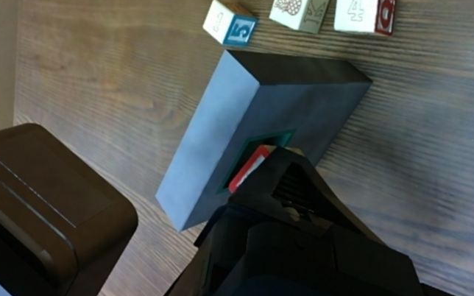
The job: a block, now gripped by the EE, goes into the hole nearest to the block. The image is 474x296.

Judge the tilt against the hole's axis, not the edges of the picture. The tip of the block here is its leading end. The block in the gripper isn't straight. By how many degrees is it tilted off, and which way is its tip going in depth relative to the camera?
6°, tip away from the camera
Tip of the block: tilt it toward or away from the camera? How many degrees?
Toward, 6°
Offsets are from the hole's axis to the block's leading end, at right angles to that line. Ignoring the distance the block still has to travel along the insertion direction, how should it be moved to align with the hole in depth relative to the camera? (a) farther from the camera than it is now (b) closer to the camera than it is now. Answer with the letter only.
a
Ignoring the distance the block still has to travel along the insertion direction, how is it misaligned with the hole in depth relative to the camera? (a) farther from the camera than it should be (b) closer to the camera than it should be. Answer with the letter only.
b
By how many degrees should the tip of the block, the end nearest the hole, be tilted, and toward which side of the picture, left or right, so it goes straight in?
6° to the left
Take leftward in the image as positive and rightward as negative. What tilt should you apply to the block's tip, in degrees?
6°
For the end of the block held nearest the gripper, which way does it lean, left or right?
left
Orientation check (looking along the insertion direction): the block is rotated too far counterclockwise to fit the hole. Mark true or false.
False
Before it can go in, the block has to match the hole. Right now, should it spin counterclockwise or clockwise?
counterclockwise
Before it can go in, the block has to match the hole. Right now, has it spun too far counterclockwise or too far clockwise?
clockwise
